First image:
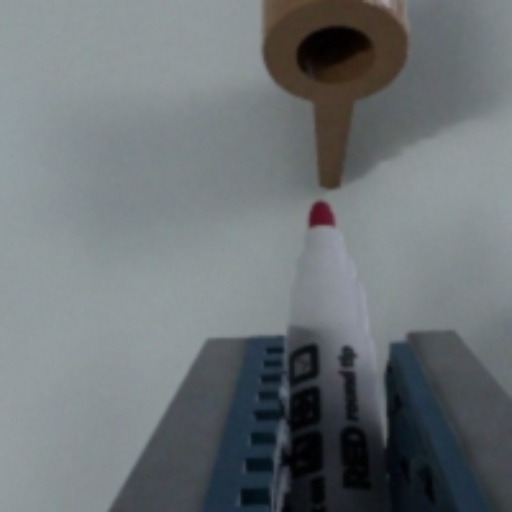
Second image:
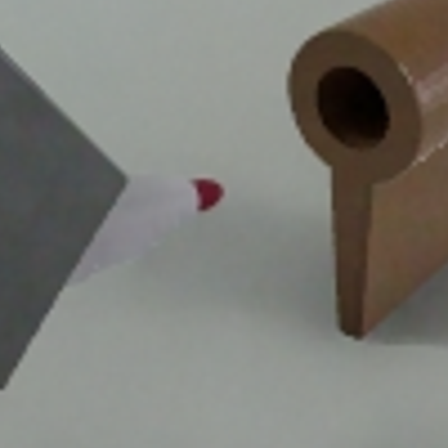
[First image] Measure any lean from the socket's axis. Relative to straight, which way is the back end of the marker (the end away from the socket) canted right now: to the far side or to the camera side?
Camera side

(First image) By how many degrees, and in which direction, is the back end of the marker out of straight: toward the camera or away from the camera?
16°, toward the camera

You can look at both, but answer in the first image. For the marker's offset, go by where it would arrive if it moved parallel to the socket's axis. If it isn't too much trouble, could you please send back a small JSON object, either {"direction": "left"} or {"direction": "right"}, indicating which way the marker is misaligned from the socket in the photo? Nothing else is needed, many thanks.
{"direction": "left"}

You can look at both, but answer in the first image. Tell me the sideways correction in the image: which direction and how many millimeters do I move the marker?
Right, 3.6 mm

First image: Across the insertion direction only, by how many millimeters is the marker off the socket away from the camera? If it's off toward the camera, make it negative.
+2.9 mm

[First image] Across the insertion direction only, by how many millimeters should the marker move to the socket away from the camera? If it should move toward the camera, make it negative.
-2.9 mm

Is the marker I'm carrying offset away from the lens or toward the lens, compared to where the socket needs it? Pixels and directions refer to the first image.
It's offset away from the lens.
